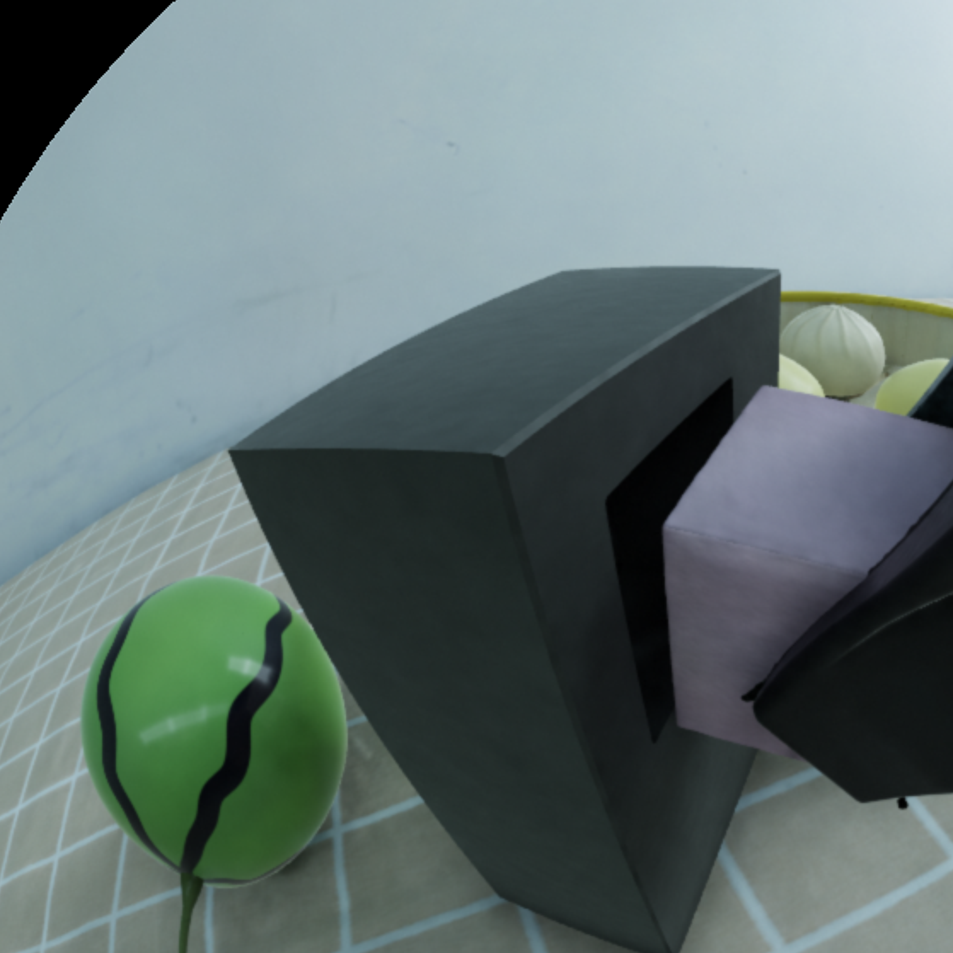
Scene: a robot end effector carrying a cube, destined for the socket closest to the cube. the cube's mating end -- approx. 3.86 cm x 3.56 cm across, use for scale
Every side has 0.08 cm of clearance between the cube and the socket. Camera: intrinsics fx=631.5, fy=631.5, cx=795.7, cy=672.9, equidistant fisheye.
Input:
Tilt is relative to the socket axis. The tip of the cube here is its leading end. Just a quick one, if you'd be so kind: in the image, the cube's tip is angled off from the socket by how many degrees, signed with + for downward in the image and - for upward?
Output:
-3°
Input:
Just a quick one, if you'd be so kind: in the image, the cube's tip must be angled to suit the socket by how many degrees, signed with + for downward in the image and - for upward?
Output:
+3°
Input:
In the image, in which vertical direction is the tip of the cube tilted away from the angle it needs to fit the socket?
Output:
Up
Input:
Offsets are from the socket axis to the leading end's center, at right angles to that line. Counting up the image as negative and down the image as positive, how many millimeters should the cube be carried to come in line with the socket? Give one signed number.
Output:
+0.8 mm
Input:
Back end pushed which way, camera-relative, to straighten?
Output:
Toward the camera.
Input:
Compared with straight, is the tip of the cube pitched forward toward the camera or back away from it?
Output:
The tip is pitched forward toward the camera.
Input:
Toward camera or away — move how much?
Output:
3.0 mm toward the camera.
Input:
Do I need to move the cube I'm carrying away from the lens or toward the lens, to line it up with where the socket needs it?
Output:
I need to move it toward the lens.
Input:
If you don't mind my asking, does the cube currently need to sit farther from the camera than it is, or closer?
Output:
closer
